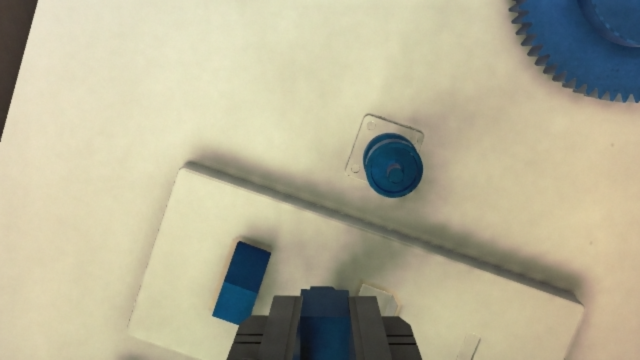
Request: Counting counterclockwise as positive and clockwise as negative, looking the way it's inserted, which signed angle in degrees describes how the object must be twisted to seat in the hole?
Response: -19°
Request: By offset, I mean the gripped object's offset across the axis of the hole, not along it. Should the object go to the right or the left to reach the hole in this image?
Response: The right
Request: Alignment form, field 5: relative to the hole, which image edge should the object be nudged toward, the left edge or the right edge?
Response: Right edge
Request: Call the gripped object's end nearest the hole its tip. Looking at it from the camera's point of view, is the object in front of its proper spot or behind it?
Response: front
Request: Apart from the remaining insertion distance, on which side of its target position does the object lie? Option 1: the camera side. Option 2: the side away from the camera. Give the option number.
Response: 1
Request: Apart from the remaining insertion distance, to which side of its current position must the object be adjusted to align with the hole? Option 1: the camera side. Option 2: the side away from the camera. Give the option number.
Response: 2
